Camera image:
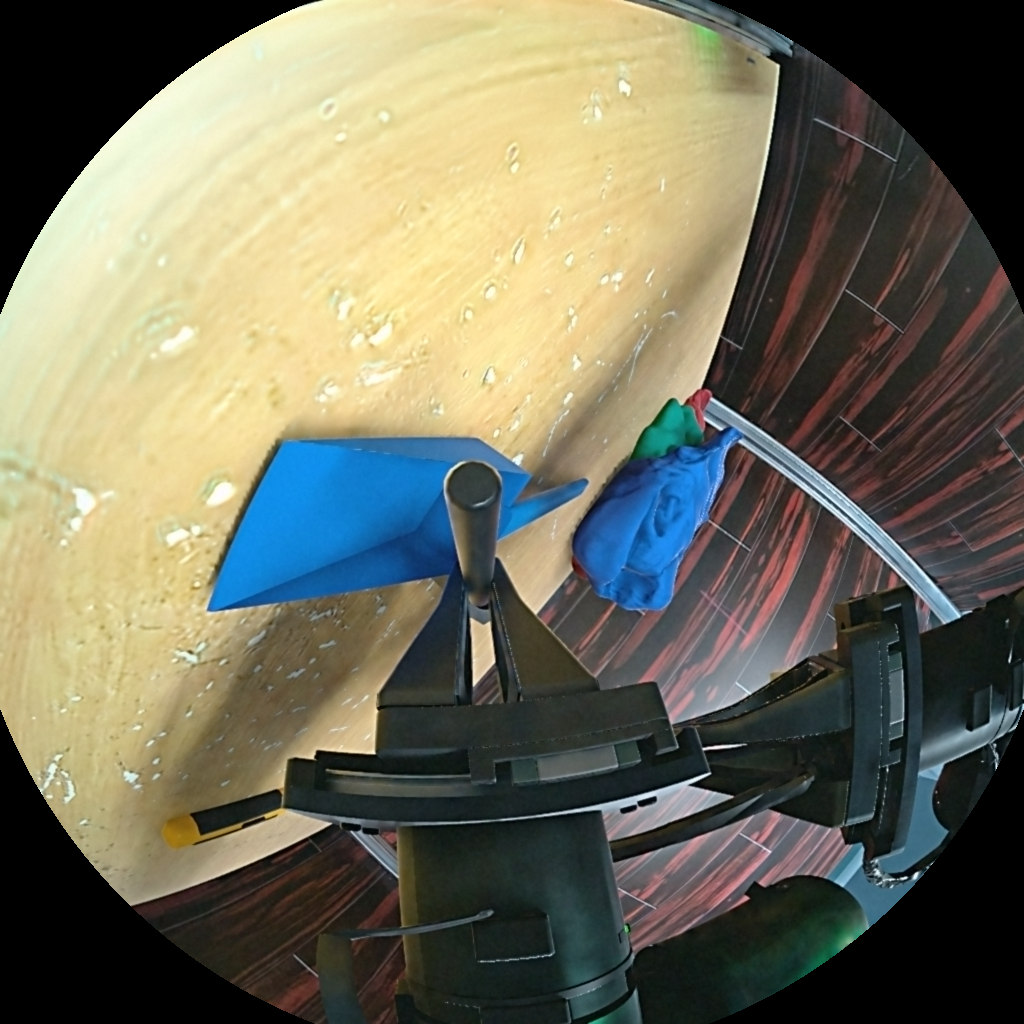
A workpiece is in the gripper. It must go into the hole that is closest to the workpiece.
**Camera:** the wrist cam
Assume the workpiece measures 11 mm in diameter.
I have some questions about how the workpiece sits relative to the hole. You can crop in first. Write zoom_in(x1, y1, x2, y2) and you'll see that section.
zoom_in(430, 550, 530, 650)
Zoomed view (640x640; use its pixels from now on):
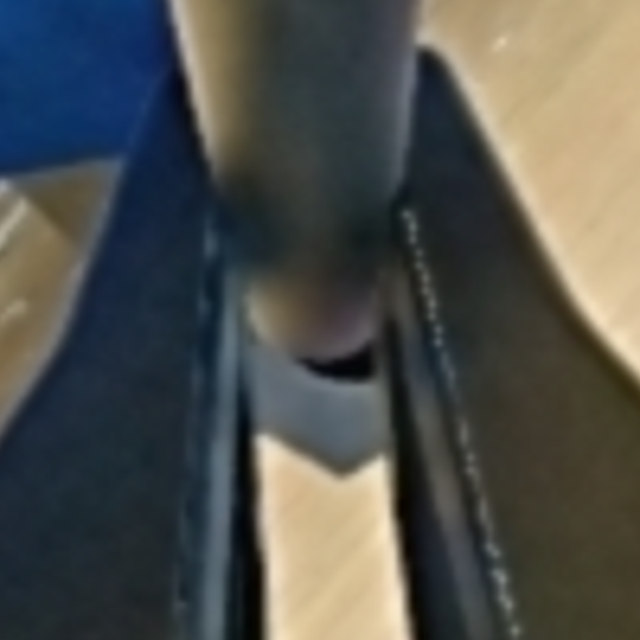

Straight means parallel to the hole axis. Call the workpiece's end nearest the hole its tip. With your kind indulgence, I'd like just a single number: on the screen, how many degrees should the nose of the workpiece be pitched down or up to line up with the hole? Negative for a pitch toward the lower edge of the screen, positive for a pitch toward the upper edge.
+11°

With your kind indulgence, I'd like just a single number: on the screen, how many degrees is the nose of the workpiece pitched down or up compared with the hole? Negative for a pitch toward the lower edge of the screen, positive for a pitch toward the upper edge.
-11°

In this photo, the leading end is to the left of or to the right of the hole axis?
left
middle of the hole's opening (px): (340, 299)
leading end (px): (317, 292)
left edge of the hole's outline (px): (246, 298)
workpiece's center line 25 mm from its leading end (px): (312, 227)
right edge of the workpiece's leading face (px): (390, 294)
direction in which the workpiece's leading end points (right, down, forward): [-0.07, 0.38, 0.92]

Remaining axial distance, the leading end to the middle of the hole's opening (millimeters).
Can't tell exactly when looking along the axis: about 1 to 21 mm. A look from the side would settle it.
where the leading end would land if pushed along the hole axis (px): (328, 290)
